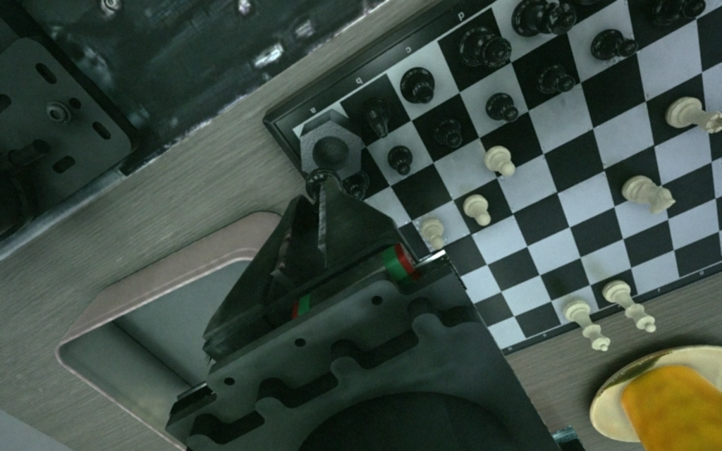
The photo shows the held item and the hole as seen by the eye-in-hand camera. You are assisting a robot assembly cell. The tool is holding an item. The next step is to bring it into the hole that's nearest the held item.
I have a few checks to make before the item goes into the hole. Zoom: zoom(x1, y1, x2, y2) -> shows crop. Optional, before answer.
zoom(280, 110, 380, 210)
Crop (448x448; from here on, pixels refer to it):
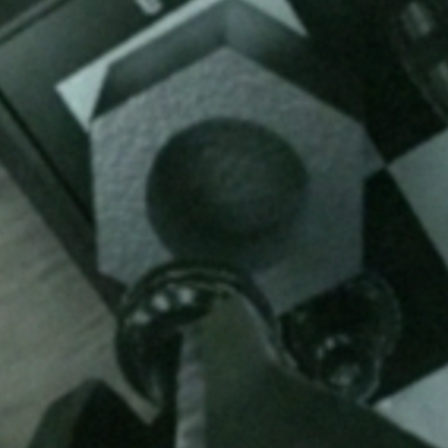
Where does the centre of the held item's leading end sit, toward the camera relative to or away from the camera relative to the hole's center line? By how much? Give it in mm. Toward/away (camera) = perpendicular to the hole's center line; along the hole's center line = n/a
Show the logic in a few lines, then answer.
Leading end at [197, 323], hole at [228, 199]
Gap along the axis ≈ 34.4 mm
Pushed straight in, it lands at [212, 211]
Its miss has a component of 13.8 px away from the camera
Scale that way ≈ 7.57 px/mm
Offset = 13.8 / 7.57 = 1.8 mm
=> 1.8 mm away
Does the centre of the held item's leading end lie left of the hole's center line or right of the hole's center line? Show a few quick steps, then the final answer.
Leading end at [197, 323], hole at [228, 199]
Gap along the axis ≈ 34.4 mm
Pushed straight in, it lands at [212, 211]
Its miss has a component of 15.3 px left
Scale that way ≈ 8.0 px/mm
Offset = 15.3 / 8.0 = 1.9 mm
=> Left
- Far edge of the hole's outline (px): [219, 277]
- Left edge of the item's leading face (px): [116, 316]
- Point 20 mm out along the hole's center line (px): [222, 259]
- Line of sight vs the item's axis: 33°
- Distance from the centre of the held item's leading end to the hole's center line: 2.6 mm
